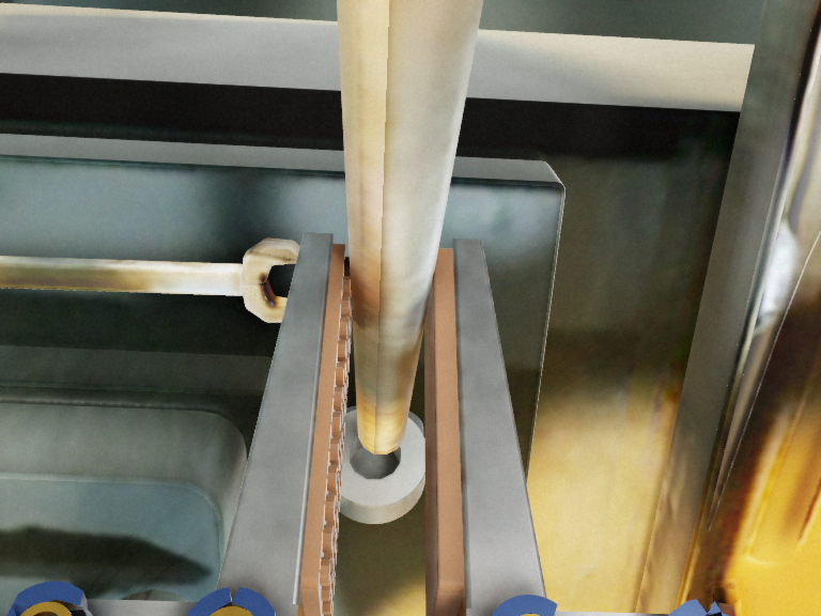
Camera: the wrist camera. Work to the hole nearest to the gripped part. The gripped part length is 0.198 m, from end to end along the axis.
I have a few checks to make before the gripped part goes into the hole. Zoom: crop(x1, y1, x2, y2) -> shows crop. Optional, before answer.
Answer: crop(280, 300, 500, 520)
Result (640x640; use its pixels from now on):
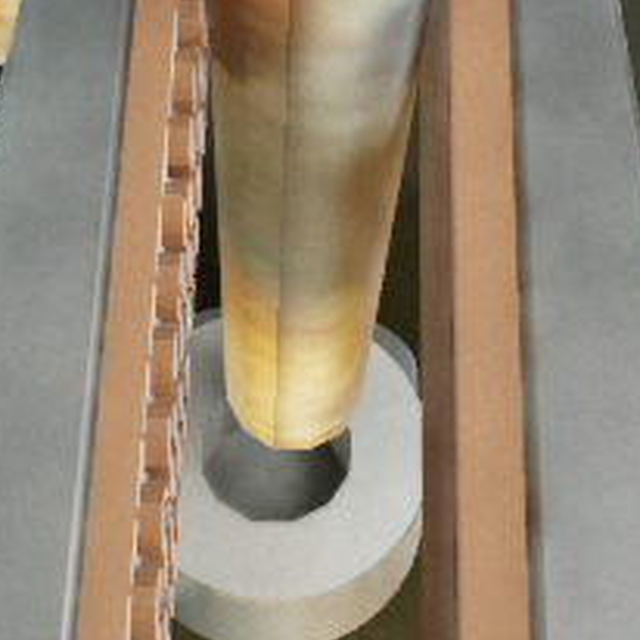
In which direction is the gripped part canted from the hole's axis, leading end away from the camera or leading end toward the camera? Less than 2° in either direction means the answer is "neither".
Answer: away
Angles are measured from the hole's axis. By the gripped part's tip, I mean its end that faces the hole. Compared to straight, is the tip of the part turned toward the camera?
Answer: No
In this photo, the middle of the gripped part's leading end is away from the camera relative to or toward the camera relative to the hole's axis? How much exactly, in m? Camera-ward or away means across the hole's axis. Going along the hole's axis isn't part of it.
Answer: 0.005 m away
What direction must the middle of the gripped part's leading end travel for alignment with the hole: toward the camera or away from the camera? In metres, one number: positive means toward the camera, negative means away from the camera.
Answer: 0.005
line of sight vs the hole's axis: 23°
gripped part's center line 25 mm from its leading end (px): (298, 312)
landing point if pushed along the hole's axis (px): (293, 402)
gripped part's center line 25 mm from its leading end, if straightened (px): (298, 261)
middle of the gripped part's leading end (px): (294, 382)
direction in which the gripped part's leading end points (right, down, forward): [-0.05, 0.38, 0.93]
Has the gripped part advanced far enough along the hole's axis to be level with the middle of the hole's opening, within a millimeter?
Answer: no
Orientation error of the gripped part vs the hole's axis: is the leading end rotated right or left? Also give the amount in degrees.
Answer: 0°
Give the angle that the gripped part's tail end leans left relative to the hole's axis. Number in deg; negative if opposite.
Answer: 0
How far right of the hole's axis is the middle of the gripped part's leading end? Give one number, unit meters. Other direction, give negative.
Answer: 0.002
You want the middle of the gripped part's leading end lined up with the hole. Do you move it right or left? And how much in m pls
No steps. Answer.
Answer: 0.002 m left
